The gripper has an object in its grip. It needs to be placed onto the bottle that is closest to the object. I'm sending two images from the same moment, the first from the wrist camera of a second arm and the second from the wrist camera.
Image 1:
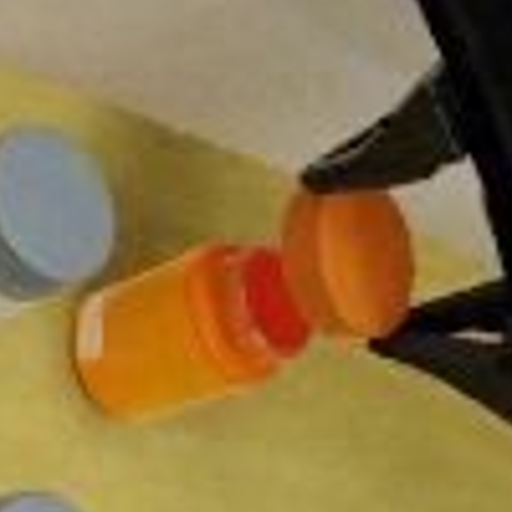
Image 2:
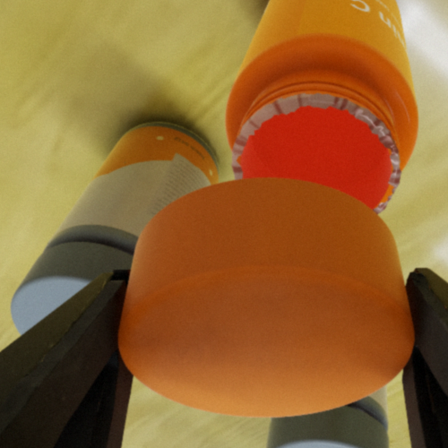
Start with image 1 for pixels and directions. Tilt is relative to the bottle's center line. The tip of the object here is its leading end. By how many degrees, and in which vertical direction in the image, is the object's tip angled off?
10° up
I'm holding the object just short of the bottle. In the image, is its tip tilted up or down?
Up
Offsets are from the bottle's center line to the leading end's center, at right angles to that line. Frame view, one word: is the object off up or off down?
up
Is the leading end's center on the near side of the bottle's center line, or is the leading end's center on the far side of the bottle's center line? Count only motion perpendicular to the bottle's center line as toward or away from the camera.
Near side
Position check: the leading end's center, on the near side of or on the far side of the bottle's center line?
Near side
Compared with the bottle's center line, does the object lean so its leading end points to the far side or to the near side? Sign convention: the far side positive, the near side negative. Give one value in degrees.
6
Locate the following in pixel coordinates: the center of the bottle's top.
[277, 299]
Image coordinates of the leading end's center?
[330, 259]
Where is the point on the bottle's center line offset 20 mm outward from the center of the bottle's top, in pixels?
[317, 285]
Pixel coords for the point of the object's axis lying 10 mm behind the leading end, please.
[352, 256]
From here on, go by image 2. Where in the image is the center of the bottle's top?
[314, 172]
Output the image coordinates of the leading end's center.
[266, 270]
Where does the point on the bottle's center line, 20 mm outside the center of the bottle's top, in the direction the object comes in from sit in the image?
[308, 226]
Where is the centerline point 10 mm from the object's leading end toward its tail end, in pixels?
[266, 315]
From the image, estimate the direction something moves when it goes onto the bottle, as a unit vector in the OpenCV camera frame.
[0.13, -0.58, 0.80]
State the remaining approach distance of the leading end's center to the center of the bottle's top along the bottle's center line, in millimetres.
32.0 mm
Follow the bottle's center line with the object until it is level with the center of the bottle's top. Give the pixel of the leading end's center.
[285, 175]
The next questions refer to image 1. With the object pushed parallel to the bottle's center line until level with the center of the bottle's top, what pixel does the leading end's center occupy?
[265, 283]
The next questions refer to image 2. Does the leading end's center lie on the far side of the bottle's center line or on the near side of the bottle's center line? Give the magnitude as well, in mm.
2.3 mm to the far side
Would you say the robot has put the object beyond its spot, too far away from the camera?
Yes
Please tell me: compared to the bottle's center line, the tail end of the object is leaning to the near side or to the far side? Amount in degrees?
7° to the far side
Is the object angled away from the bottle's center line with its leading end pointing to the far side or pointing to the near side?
Near side
